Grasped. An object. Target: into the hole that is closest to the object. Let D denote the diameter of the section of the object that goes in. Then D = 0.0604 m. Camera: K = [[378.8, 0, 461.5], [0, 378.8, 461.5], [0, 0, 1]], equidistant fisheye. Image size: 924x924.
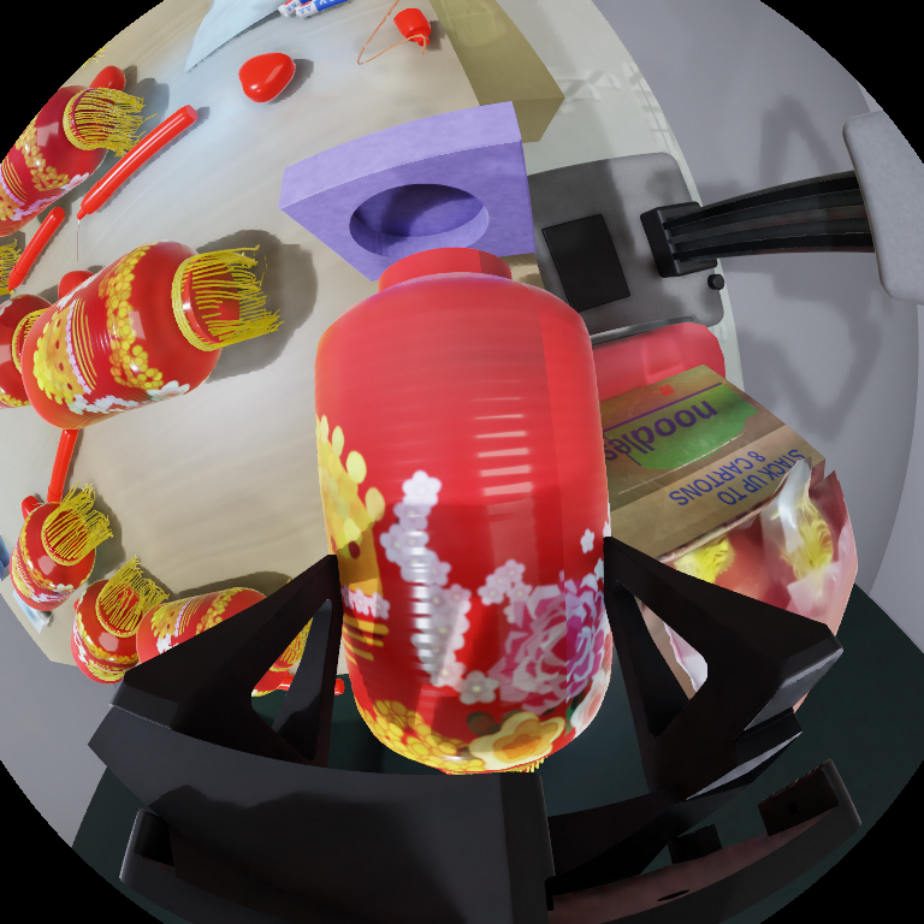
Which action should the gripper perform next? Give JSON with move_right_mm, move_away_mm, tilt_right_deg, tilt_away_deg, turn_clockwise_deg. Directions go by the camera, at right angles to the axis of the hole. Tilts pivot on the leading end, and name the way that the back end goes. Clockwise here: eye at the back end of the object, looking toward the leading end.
{"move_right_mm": -9.5, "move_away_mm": -0.2, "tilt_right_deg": -1, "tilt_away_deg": 3, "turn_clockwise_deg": 0}
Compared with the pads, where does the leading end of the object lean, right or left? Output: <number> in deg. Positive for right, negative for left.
-2
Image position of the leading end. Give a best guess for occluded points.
(445, 281)
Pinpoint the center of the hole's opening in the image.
(419, 226)
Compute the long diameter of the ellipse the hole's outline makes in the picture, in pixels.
139 px
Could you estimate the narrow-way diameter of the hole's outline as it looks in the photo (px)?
75 px
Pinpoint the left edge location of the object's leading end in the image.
(378, 288)
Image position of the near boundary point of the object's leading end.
(445, 245)
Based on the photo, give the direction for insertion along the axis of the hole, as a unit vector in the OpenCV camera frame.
[-0.08, -1.00, -0.03]
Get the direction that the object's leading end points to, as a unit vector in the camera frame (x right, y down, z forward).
[-0.09, -1.00, 0.01]
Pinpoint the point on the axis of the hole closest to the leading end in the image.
(422, 282)
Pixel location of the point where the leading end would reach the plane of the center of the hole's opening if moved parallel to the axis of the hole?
(441, 225)
